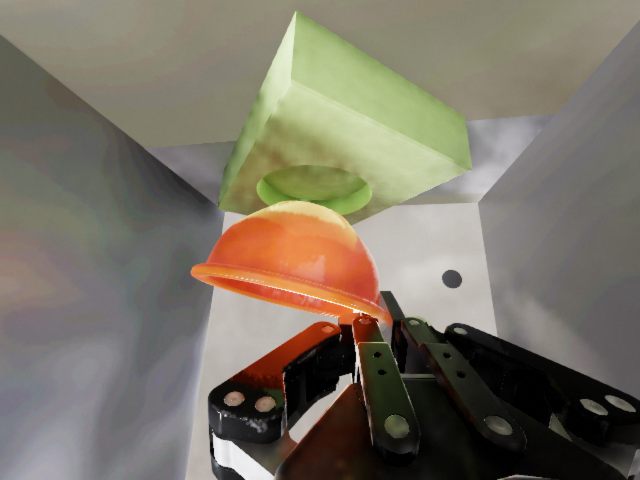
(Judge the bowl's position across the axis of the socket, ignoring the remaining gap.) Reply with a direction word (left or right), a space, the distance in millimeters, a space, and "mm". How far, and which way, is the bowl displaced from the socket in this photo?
left 2 mm
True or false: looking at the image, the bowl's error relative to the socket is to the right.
False
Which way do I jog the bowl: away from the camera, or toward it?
away
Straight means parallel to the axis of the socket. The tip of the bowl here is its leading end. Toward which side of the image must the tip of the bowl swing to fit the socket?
Left
